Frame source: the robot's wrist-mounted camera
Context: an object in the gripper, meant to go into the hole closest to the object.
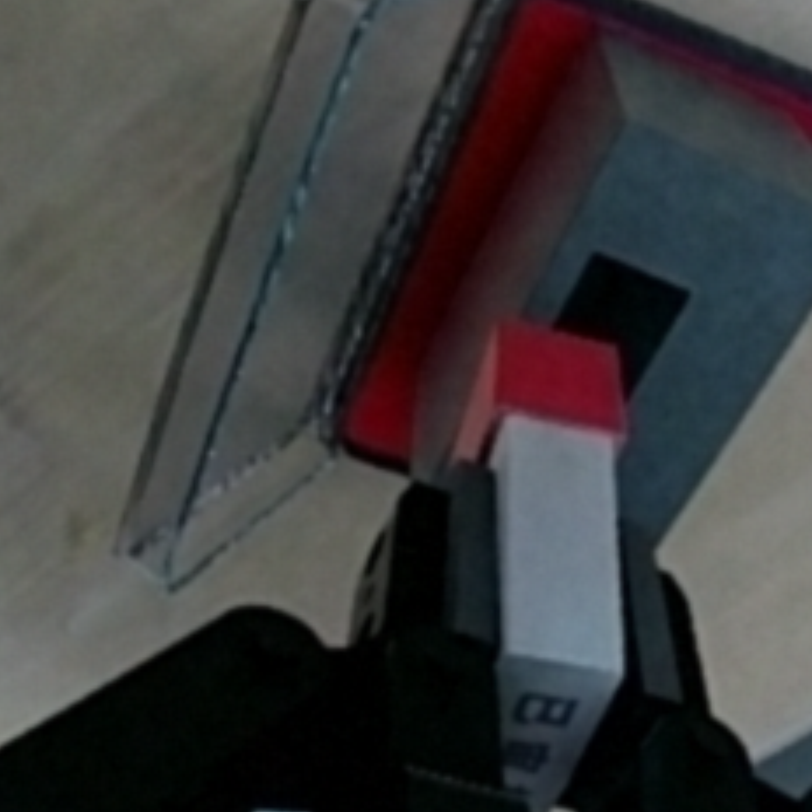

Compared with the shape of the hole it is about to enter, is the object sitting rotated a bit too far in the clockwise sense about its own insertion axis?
No

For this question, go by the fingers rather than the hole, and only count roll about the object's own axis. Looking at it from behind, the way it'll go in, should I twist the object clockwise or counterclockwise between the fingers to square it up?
clockwise

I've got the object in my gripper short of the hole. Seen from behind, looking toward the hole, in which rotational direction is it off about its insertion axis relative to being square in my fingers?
Counter-clockwise

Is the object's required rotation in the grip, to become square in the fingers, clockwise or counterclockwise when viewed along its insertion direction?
Clockwise

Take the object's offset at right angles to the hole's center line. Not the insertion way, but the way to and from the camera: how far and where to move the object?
9 mm farther from the camera

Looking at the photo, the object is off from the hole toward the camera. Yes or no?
Yes

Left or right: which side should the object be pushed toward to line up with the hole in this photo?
right

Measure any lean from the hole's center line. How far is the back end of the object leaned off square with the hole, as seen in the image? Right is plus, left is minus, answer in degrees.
-2°

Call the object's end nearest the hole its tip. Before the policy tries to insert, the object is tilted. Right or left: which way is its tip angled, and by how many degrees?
Right, 2 degrees

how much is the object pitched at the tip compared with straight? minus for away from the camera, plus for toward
+3°

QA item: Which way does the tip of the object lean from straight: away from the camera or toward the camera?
The tip leans 3° toward the camera.

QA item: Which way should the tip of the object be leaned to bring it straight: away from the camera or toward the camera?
The tip should be leaned 3° away from the camera.
